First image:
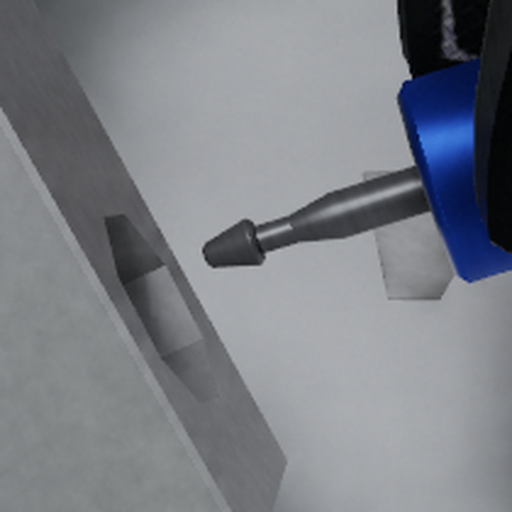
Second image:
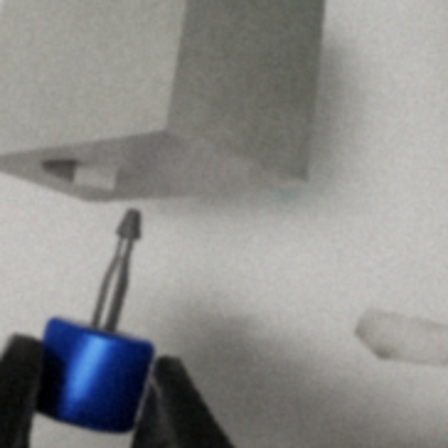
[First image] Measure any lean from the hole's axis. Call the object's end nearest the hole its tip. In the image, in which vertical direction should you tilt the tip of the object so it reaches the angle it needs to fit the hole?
Down
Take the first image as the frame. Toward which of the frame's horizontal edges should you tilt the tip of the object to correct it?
Toward the bottom edge
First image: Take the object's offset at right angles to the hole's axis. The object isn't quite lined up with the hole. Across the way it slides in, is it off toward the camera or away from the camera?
away
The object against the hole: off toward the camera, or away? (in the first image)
away
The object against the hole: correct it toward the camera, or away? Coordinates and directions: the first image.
toward the camera
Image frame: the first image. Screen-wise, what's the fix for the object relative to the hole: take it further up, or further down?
Take it further down on the screen.
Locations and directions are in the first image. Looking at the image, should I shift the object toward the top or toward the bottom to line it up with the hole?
Shift it toward the bottom of the image.
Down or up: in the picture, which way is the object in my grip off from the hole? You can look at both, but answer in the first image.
up
